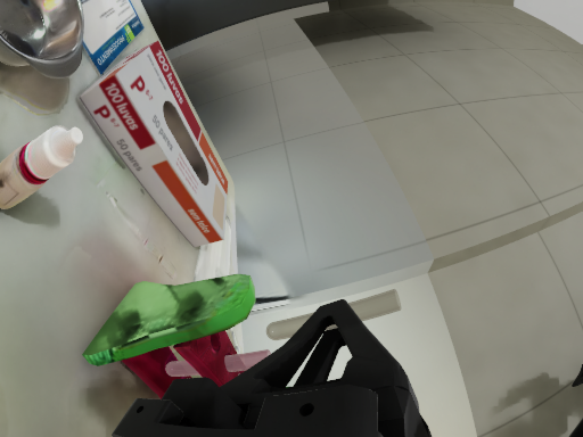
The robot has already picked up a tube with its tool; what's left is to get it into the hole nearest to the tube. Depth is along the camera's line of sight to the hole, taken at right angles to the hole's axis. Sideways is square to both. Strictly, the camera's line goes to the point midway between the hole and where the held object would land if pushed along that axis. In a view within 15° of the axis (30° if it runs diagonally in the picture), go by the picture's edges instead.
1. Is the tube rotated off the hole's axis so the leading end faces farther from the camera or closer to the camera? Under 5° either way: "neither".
Farther
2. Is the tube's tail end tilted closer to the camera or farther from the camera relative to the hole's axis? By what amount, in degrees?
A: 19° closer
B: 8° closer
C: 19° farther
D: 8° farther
A
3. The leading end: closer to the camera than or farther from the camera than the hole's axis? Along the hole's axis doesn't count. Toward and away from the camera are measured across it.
Farther
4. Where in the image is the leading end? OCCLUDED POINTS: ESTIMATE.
(267, 332)
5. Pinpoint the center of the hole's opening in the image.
(215, 340)
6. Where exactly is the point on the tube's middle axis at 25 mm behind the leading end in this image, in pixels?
(305, 324)
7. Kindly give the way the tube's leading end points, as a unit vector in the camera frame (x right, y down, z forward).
[-0.85, 0.36, 0.39]
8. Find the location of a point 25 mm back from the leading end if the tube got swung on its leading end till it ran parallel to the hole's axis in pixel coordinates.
(310, 324)
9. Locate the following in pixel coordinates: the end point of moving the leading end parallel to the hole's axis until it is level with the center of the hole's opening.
(219, 340)
